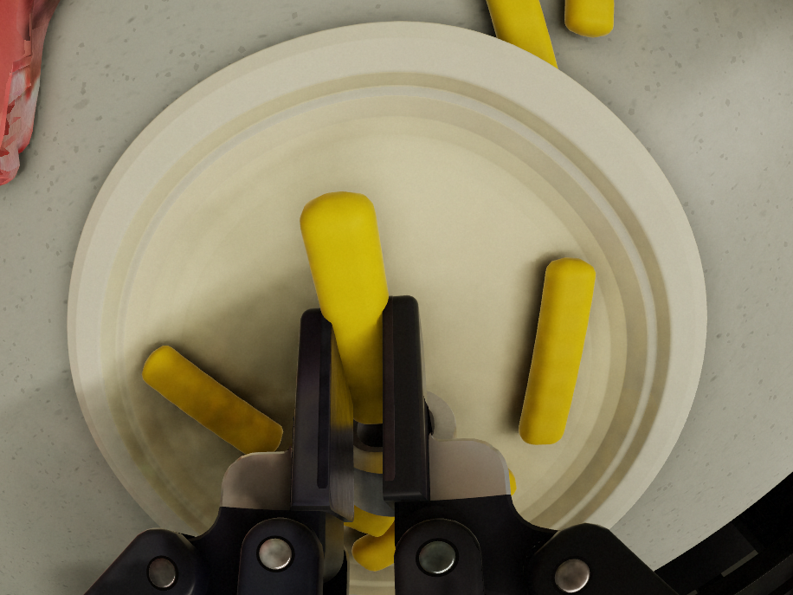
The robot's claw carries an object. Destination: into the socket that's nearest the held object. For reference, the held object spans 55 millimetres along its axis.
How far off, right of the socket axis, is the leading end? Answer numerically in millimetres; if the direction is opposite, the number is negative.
-2.5
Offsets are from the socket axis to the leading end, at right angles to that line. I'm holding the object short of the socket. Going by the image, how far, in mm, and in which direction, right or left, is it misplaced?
2.5 mm, left
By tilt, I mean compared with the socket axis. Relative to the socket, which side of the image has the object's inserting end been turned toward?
Right
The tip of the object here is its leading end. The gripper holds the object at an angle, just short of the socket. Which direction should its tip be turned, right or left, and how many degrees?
Left, 2 degrees
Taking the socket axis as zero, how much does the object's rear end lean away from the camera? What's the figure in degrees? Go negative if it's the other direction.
-8
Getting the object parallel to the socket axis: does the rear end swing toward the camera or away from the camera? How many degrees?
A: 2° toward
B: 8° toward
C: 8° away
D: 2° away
C
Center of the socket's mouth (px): [391, 426]
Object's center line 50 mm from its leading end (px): [338, 222]
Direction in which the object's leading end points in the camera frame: [0.15, 0.89, 0.42]
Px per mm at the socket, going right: 4.3
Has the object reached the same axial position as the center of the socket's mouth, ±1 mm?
No
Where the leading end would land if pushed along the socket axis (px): [381, 428]
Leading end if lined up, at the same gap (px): [389, 410]
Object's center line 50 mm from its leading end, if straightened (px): [345, 205]
